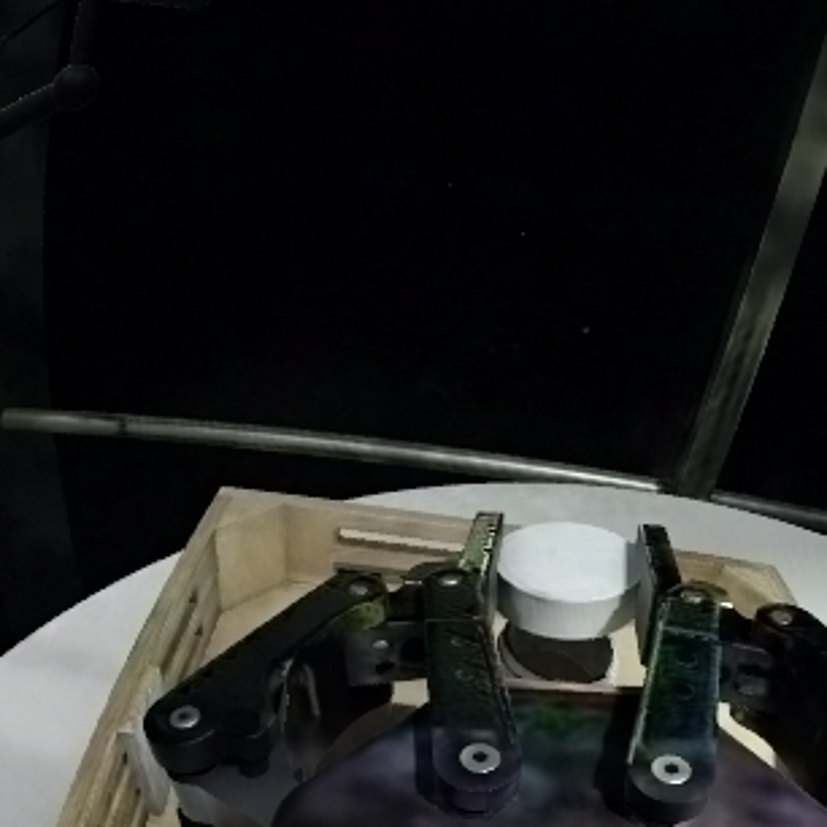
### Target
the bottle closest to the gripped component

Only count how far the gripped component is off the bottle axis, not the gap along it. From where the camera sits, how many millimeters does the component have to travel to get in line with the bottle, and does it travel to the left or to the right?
3 mm, to the right

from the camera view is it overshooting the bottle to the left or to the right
to the left

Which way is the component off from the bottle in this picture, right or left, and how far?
Left, 3 mm

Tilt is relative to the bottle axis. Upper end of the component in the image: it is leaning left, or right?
left

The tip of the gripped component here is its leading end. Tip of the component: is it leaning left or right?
Right.

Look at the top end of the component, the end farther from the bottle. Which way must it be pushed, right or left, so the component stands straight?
Right

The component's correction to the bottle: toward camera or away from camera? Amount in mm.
Away from camera, 5 mm.
